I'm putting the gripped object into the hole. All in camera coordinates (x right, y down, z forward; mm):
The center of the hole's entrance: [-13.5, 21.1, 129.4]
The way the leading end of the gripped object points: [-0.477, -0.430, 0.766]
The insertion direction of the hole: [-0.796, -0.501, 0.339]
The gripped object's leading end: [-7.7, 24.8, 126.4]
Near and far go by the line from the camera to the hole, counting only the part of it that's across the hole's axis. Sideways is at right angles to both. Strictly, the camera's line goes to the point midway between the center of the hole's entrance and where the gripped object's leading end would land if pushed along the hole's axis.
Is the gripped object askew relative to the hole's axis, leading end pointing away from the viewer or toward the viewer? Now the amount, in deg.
29° away
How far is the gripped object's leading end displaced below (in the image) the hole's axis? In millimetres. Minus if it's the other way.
0.2
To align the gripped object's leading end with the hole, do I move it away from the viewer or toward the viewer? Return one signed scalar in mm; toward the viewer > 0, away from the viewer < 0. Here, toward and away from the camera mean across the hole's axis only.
-0.5
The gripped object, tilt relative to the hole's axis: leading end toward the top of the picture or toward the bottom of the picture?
up
